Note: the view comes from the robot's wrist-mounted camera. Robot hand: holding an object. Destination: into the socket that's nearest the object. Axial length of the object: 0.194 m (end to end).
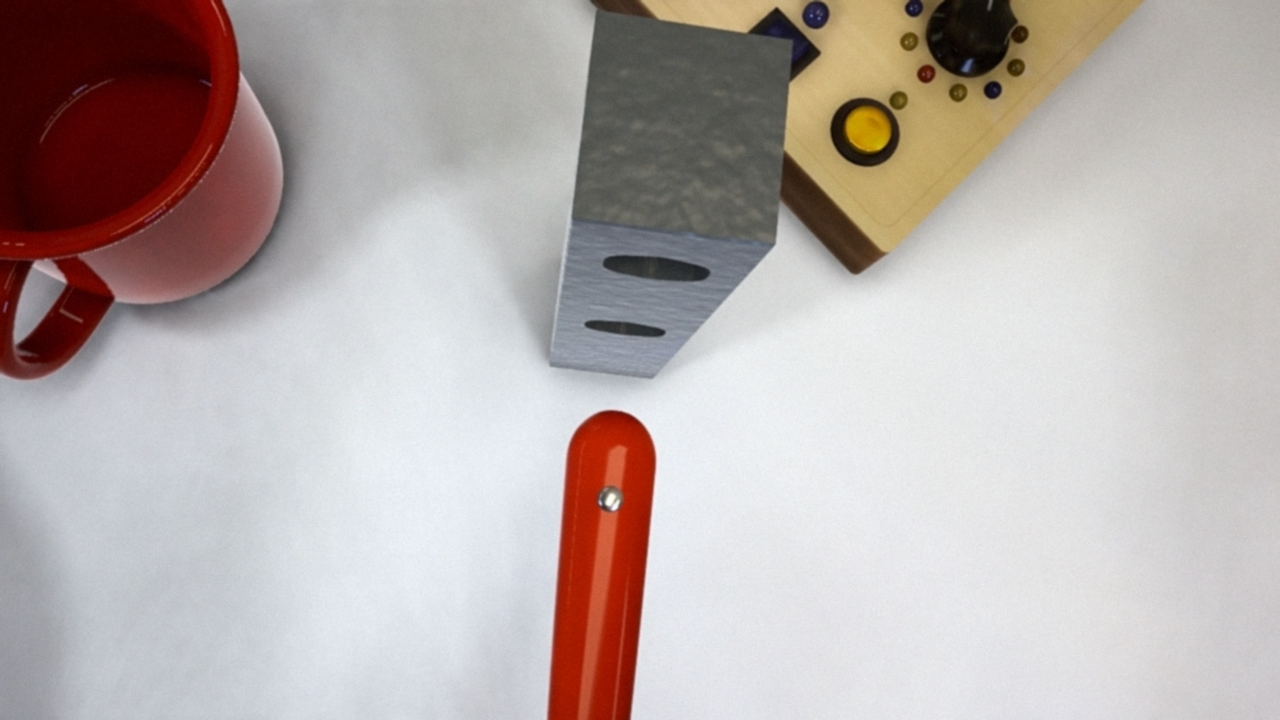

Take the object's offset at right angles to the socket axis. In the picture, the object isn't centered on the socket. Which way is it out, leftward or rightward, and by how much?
Leftward, 5.0 mm

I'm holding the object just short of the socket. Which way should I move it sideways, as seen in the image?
Right.

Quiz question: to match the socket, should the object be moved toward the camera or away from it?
Toward it

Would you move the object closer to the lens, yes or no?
Yes
